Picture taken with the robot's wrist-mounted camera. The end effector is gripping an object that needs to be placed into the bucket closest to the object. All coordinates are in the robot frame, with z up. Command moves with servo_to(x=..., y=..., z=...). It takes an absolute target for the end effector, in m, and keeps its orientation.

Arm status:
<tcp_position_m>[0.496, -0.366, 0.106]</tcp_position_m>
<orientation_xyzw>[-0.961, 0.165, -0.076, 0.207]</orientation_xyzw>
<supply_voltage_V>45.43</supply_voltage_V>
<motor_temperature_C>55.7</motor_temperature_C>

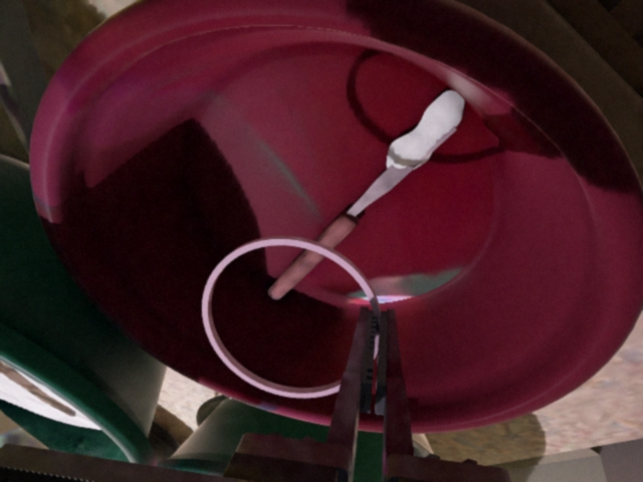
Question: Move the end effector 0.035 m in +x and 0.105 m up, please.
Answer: servo_to(x=0.531, y=-0.366, z=0.211)
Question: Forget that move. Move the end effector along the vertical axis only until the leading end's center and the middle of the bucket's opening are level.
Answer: servo_to(x=0.496, y=-0.366, z=0.077)
